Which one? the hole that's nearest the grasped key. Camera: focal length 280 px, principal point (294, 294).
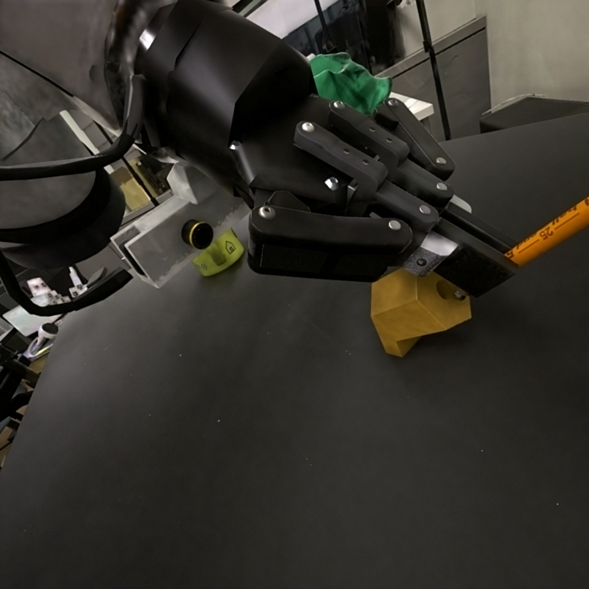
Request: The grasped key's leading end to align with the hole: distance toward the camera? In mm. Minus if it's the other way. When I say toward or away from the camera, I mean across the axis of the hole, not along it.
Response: +3.0

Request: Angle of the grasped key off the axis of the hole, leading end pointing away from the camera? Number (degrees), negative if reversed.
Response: +7

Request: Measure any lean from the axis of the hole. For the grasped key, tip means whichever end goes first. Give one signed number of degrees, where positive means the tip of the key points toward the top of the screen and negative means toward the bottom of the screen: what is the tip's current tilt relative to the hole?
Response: -12

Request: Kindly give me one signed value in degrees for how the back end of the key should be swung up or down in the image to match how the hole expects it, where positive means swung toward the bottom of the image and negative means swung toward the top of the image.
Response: +12°

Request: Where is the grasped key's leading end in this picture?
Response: (456, 296)

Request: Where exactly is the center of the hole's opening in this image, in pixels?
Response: (444, 289)

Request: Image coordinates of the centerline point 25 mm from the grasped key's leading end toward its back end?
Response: (496, 270)

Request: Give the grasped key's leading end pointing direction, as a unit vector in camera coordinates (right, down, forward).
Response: [-0.21, 0.46, 0.86]

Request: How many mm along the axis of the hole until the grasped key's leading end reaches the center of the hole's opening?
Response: 2.5 mm

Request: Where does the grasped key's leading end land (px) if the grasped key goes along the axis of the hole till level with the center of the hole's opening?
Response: (452, 298)
